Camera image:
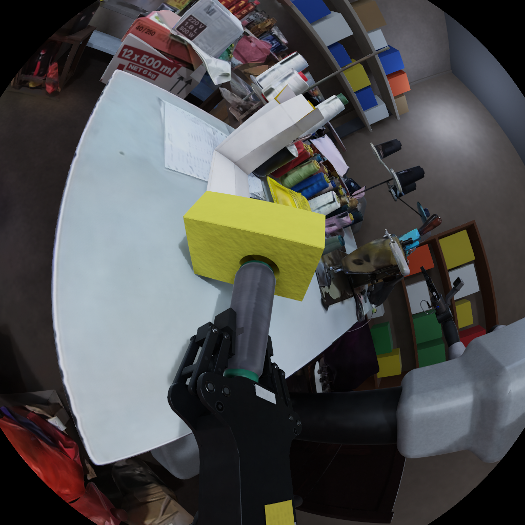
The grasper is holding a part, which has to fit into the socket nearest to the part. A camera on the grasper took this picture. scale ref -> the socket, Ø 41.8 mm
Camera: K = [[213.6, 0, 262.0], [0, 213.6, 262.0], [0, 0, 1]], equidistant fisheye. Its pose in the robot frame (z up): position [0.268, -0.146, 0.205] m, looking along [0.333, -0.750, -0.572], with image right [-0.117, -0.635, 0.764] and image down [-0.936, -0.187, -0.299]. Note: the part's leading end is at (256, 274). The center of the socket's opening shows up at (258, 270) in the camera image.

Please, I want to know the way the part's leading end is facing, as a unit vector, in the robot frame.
[0.83, -0.52, -0.21]
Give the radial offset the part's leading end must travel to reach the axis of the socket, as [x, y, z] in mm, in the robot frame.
[-0.5, -0.9, 0.7]
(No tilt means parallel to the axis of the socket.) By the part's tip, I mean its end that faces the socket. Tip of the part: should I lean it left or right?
Right.
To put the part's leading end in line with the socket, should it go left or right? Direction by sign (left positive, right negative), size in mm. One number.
-1
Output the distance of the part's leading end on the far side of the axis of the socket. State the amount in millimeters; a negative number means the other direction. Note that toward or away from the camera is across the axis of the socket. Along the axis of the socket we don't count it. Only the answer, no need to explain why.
0
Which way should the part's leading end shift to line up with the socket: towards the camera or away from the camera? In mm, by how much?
0 mm
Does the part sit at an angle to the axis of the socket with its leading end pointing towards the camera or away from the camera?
Away
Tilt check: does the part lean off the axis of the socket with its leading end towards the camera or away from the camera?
Away
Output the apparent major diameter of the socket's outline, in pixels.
42 px
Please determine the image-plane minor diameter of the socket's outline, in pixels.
27 px
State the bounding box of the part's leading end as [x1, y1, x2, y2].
[238, 260, 273, 287]
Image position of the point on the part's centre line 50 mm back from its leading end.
(250, 315)
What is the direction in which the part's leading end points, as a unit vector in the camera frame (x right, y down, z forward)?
[0.08, -0.62, 0.78]
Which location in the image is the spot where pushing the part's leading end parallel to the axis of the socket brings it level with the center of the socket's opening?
(257, 269)
